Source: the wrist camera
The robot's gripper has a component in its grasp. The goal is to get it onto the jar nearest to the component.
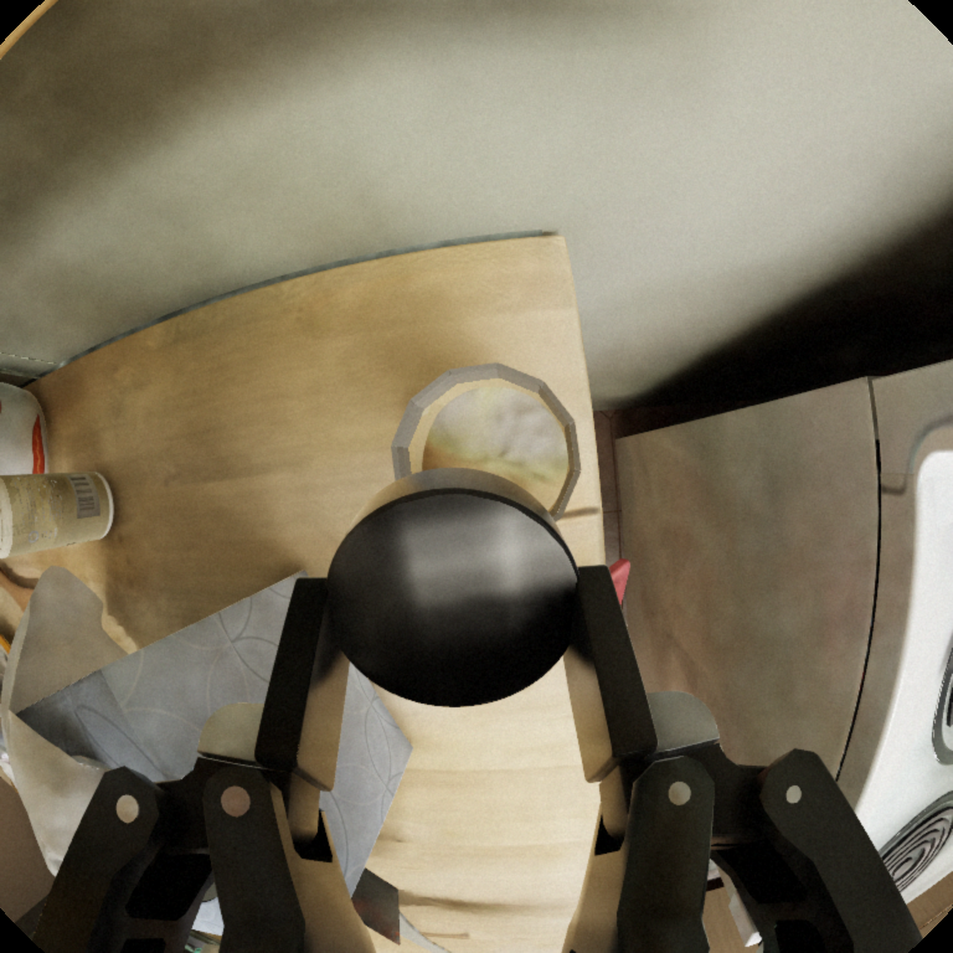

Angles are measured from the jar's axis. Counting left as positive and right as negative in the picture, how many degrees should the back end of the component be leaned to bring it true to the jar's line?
8°
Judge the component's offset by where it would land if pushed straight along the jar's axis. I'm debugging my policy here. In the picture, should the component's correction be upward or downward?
Upward
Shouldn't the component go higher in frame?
Yes
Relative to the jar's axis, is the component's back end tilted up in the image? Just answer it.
No
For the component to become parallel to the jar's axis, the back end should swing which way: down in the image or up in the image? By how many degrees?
Up, 13 deg
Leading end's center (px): (453, 579)
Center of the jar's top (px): (484, 457)
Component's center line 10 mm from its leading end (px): (453, 603)
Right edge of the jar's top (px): (581, 458)
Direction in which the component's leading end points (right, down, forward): [-0.04, -0.25, 0.97]
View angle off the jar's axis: 5 deg
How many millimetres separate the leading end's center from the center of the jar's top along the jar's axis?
Unclear from nearly end-on: roughly 0 to 10 mm. A side view would help.
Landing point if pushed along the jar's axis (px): (458, 572)
